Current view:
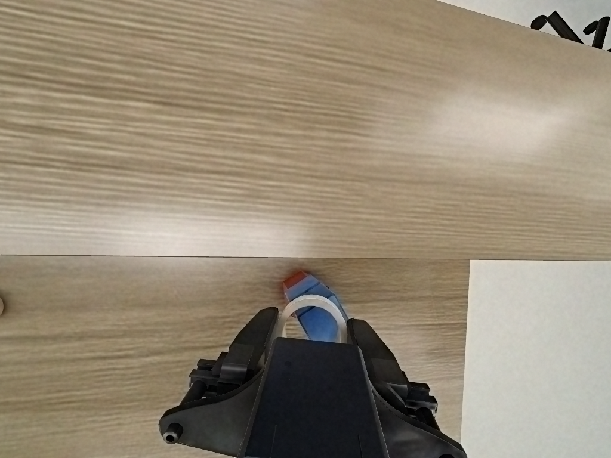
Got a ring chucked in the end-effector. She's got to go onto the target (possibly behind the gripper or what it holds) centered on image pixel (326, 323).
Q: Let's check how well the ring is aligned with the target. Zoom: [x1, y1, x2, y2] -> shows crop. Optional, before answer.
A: [220, 230, 410, 420]
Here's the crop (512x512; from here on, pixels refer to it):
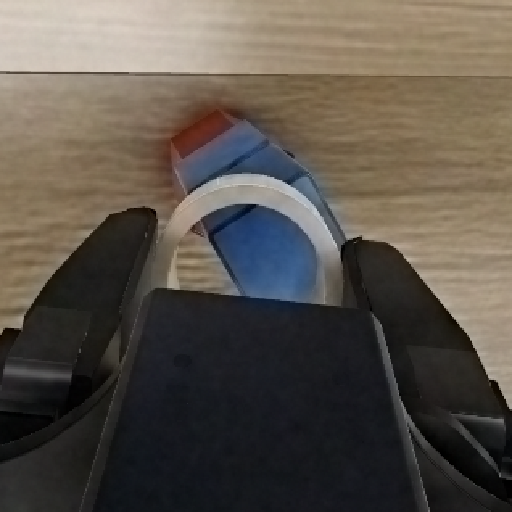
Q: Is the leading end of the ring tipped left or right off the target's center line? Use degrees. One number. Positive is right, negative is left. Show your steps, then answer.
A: Leading end at (246, 263)
10 mm back along its center line: (246, 277)
If it were straight, that would be at (257, 282)
The difference has a component of 10.9 px left
At about 4.54 px/mm, that's 10.9 / 4.54 = 2.4 mm
Its rear end leans asin(2.4 / 10) = 14° that way, so its leading end points right
Final answer: 14
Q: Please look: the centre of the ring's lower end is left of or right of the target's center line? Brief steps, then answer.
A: Leading end at (246, 263), target at (286, 251)
Gap along the axis ≈ 6.3 mm
Pushed straight on, it lands at (240, 253)
Its miss has a component of 46.8 px left
Scale that way ≈ 4.02 px/mm
Offset = 46.8 / 4.02 = 11.6 mm
Final answer: left
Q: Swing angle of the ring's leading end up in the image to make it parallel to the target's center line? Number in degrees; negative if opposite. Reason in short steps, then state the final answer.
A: Leading end at (246, 263)
10 mm back along its center line: (246, 277)
If it were straight, that would be at (257, 282)
The difference has a component of 6.0 px up in the image
At about 4.64 px/mm, that's 6.0 / 4.64 = 1.3 mm
Its rear end leans asin(1.3 / 10) = 7° that way, so its leading end points down in the image
Final answer: 7
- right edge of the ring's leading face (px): (335, 261)
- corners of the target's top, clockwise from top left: (204, 235), (308, 167), (364, 267), (264, 337)
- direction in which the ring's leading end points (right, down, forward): [0.03, 0.12, 0.99]
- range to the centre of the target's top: 17.2 cm
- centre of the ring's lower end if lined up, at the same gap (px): (294, 262)
